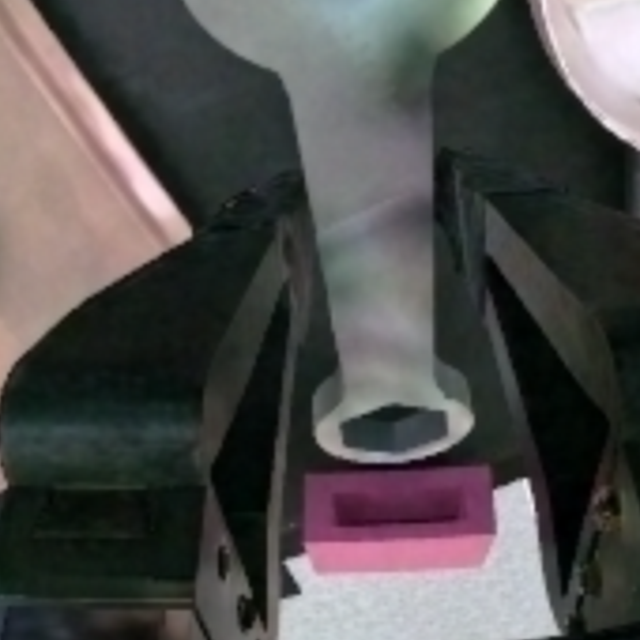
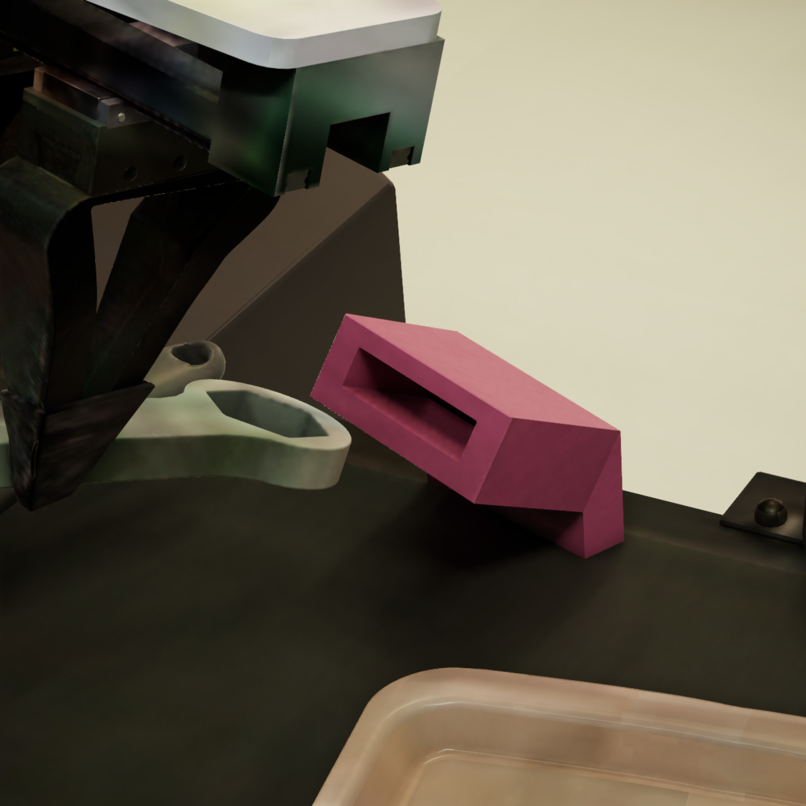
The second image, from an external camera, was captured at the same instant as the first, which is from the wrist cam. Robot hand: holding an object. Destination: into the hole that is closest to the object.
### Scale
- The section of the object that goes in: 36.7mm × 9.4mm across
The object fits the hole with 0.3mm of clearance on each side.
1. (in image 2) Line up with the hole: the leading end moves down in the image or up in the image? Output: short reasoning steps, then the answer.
Leading end at x=316, y=431, hole at x=408, y=403
Gap along the axis ≈ 27.7 mm
Pushed straight in, it lands at x=394, y=439
Its miss has a component of 37.4 px down in the image
Scale that way ≈ 4.51 px/mm
Offset = 37.4 / 4.51 = 8.3 mm
Final answer: Up
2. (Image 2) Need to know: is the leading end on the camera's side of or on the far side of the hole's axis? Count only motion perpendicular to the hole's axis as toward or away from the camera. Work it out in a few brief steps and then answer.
Image 2: leading end at x=316, y=431, hole at x=408, y=403
Image 1: leading end at x=395, y=445, hole at x=399, y=507
Let g be the gap along the axis, d the offset away from image 2's camera, and s the offset downward in image 2
s ≈ 8.3 mm
In image 2 it looks 18.7 mm out along the axis: 0.6 g + 0.8 d - 0.01 s = 18.7
In image 1 it looks -1.3 mm across the axis (right is positive): 0.9 d - 0.43 s = -1.3
Solving: g = 27.9 mm, d = 2.5 mm
Final answer: Far side
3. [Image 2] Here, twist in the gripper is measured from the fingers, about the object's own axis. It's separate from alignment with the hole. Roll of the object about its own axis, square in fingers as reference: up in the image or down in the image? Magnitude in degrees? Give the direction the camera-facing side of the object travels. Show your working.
Across its leading end, its midline runs from x=310, y=451 to x=323, y=411
Square in the fingers, that would run from x=309, y=451 to x=323, y=411
So it's rolled about 1° up in the image
Final answer: 1° up
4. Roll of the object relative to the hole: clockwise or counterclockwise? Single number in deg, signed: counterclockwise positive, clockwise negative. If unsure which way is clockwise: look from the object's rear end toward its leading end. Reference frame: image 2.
+3
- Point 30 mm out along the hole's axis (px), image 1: x=400, y=474
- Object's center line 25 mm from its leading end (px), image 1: x=392, y=400
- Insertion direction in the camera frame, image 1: [0.07, 0.66, 0.75]
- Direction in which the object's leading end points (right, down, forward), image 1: [0.10, 0.72, 0.69]
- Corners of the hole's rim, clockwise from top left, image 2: x=359, y=346, x=477, y=421, x=458, y=462, x=341, y=387
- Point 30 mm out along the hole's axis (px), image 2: x=323, y=393
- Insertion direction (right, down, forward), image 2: [0.60, 0.07, 0.80]
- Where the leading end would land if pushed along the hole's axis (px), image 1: x=395, y=478
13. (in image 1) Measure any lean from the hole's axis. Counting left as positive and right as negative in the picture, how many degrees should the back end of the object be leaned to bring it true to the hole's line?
-2°
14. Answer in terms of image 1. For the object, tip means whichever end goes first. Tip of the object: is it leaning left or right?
Right.
